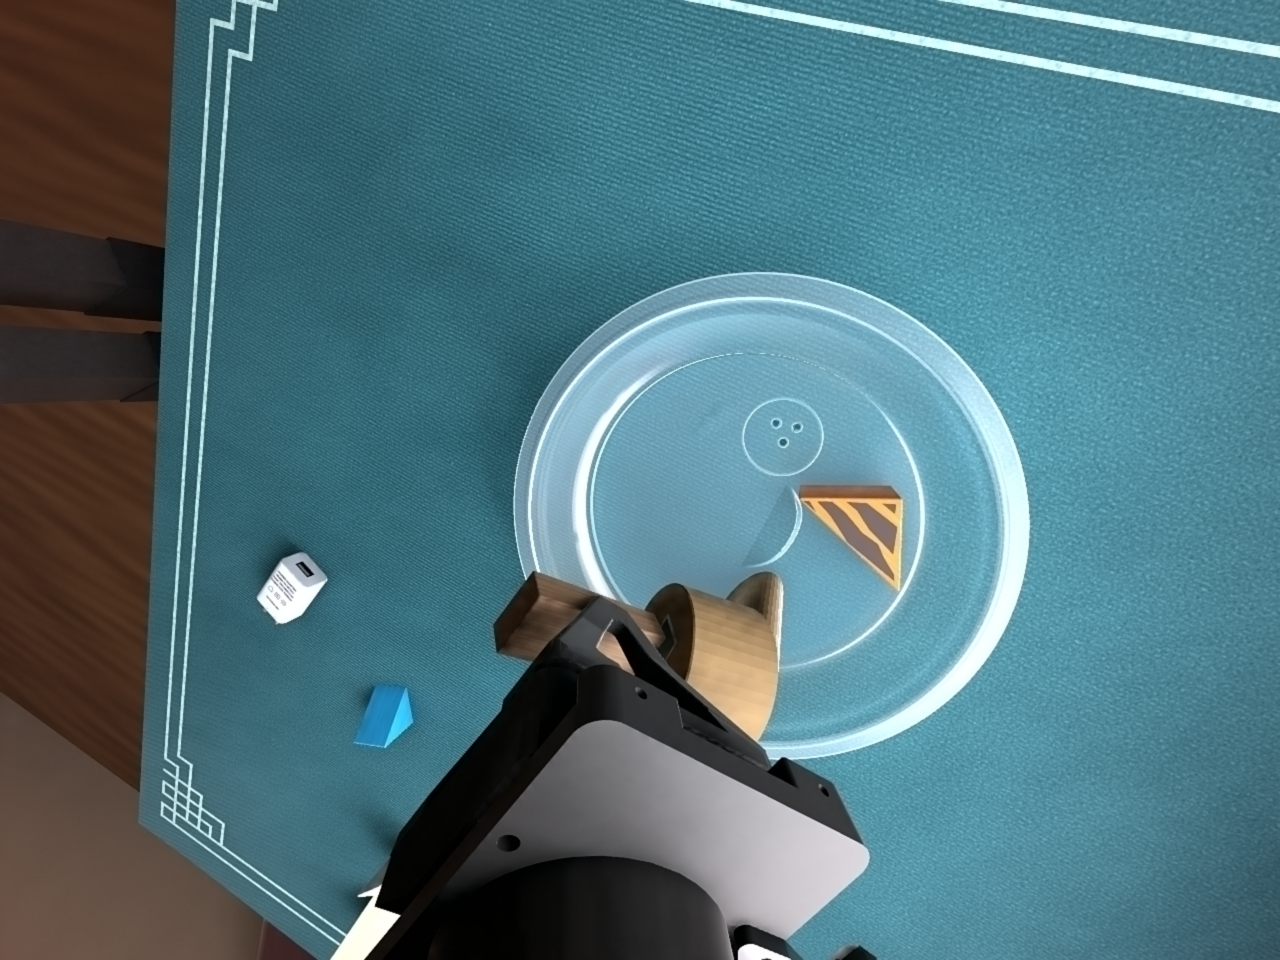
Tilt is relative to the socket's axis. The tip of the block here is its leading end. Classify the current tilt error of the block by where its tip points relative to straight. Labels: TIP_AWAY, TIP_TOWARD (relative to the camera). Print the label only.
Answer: TIP_AWAY
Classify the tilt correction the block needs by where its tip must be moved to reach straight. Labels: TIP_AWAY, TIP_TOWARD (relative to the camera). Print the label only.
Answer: TIP_TOWARD
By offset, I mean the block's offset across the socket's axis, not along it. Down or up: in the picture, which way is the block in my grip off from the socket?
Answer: up
